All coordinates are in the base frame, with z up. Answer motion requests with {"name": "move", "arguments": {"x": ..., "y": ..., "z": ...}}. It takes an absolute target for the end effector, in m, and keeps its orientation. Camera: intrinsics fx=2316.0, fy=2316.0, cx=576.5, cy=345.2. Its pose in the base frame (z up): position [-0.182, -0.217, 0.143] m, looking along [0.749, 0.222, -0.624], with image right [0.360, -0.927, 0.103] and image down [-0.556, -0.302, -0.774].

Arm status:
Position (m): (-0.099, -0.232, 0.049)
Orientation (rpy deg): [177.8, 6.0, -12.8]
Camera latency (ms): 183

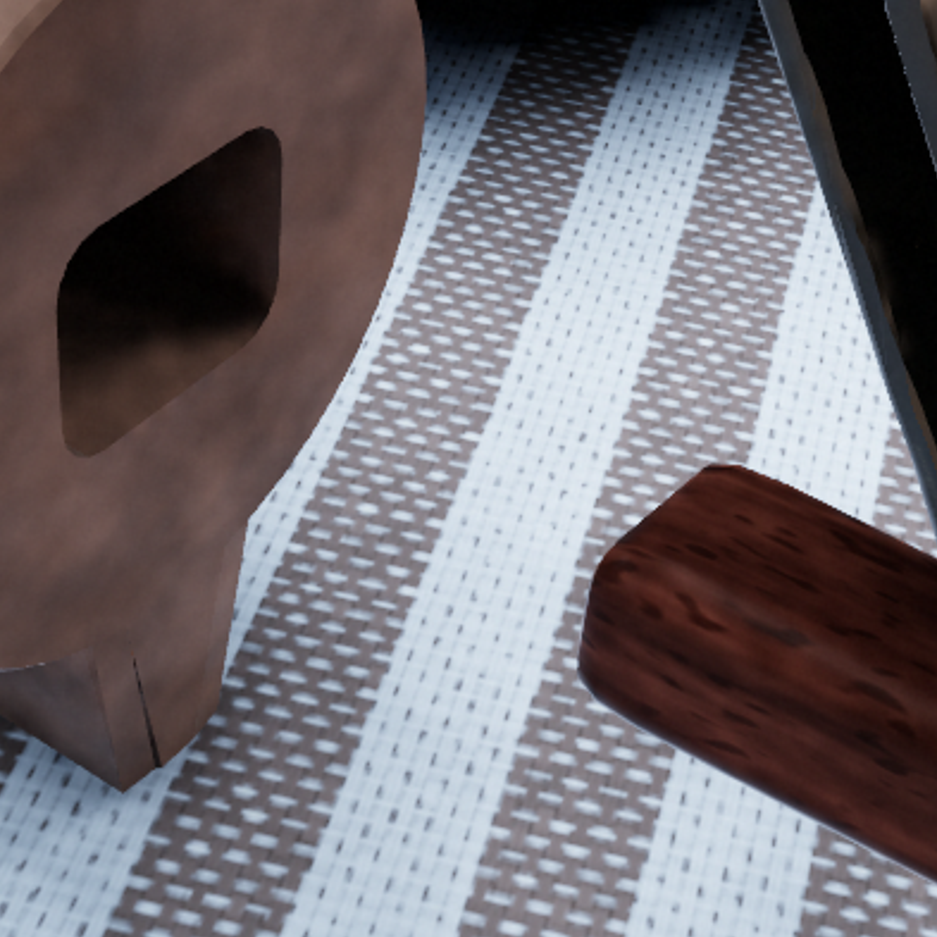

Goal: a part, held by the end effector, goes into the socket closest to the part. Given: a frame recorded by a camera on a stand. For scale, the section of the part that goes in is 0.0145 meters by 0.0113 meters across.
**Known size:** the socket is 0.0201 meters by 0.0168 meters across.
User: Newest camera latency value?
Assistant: 183 ms
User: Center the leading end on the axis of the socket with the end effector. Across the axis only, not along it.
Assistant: {"name": "move", "arguments": {"x": -0.100, "y": -0.232, "z": 0.052}}
